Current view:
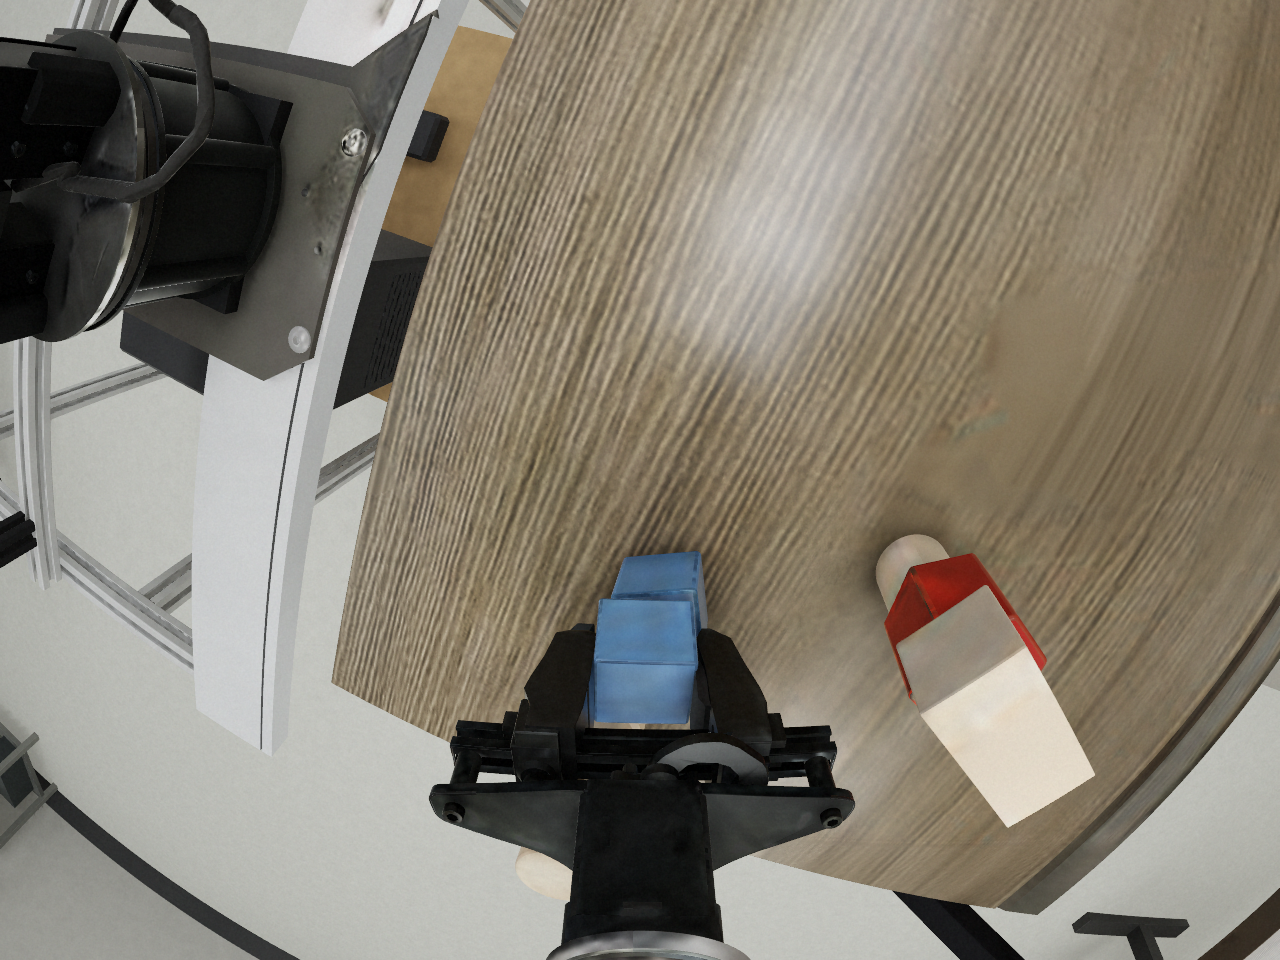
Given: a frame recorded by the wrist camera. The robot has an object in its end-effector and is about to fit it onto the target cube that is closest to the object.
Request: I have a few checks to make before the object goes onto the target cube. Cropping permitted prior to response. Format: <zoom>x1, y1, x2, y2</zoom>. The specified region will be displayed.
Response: <zoom>540, 530, 730, 720</zoom>
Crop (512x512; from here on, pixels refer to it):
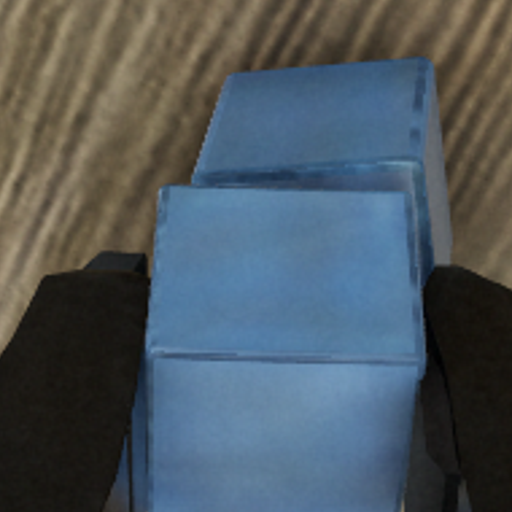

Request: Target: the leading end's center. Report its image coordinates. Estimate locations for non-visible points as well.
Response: (280, 274)

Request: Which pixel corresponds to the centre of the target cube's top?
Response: (320, 273)

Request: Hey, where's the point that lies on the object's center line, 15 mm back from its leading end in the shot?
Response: (280, 367)

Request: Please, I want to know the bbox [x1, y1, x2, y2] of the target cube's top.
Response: [186, 159, 447, 375]

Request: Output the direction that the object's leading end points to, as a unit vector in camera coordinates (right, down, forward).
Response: [0.01, -0.53, 0.85]

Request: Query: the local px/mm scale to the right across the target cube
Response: 8.0

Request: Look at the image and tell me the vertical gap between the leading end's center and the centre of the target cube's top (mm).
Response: 7.1 mm

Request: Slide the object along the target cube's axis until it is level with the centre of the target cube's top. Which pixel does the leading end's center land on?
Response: (287, 243)

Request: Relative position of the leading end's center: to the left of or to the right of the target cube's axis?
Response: Left

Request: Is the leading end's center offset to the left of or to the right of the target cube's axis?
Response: Left

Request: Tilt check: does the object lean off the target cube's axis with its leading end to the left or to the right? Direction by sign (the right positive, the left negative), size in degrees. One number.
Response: -9

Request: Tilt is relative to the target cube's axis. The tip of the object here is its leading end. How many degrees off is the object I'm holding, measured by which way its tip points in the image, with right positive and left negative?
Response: -9°

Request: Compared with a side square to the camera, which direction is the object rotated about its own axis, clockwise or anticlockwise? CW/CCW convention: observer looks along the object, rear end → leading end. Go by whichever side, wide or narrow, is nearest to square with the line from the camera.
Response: Clockwise

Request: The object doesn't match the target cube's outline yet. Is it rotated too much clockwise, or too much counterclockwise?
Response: It's rotated too much clockwise.

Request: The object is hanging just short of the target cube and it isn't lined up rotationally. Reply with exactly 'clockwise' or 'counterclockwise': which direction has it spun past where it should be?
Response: clockwise

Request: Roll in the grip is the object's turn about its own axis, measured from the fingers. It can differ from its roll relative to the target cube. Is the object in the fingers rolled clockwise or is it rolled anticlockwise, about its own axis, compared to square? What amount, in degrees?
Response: Clockwise, 2°

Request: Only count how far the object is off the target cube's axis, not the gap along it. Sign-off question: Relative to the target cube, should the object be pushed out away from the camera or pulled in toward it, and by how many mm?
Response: Out away from the camera, 3.5 mm

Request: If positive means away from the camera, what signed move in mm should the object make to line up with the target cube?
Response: +3.5 mm

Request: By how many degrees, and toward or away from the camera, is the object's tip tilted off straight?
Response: 10 degrees, toward the camera.
